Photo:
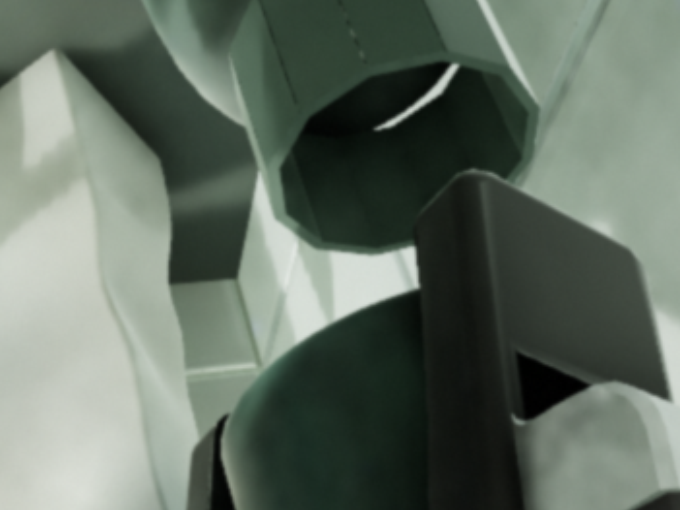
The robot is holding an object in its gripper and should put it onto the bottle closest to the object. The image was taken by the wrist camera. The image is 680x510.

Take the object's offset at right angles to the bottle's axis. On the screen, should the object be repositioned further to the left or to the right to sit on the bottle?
It should be repositioned further to the right.
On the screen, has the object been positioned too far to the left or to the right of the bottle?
It has been positioned too far to the left.
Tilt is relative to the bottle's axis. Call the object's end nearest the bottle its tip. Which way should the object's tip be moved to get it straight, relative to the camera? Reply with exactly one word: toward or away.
away
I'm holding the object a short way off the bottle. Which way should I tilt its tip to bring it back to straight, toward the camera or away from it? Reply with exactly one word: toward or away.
away
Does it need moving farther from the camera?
Yes.
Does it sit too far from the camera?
No.
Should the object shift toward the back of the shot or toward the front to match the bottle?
Toward the back
